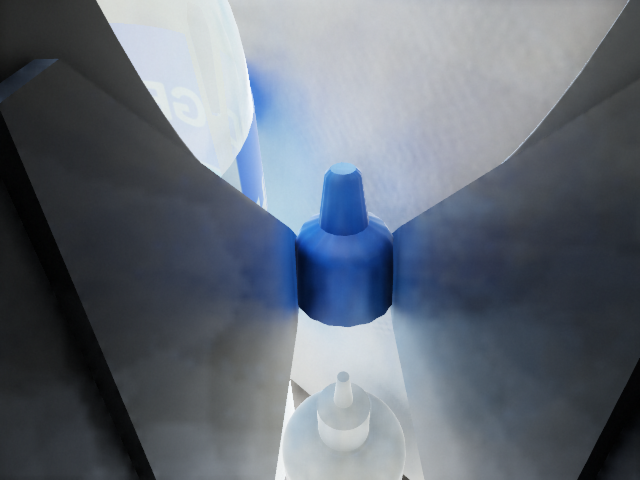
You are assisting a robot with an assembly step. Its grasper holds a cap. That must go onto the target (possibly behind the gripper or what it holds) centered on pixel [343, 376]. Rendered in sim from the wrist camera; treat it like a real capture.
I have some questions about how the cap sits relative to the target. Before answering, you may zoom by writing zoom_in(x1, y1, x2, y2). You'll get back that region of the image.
zoom_in(170, 110, 510, 450)
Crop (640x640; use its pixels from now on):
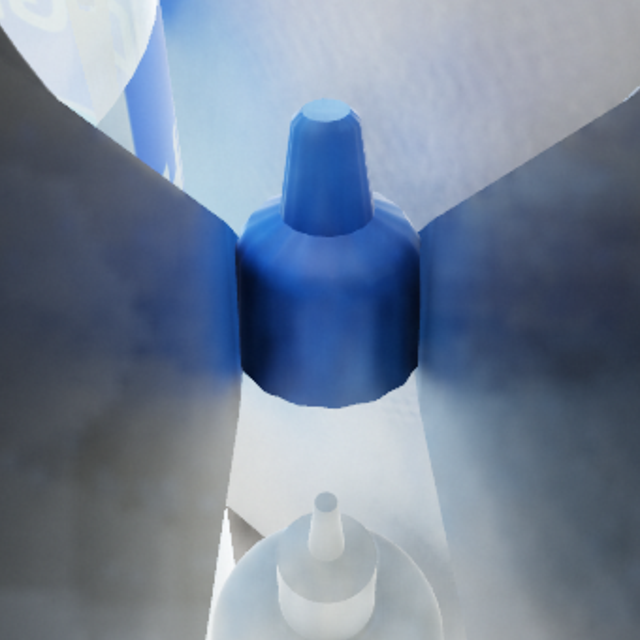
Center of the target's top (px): (326, 502)
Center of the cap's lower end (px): (329, 342)
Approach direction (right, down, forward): [0.03, 0.71, 0.70]
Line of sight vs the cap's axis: 49°
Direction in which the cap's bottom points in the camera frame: [0.04, 0.81, 0.58]
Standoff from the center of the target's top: 31.9 mm
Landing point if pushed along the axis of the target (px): (329, 500)
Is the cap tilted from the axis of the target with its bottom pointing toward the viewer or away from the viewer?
Toward
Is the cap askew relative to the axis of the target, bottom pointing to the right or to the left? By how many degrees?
Right, 1°
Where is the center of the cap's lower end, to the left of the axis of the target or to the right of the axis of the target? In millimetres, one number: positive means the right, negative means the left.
+0.4
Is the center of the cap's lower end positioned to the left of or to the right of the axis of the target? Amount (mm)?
Right, 0.4 mm
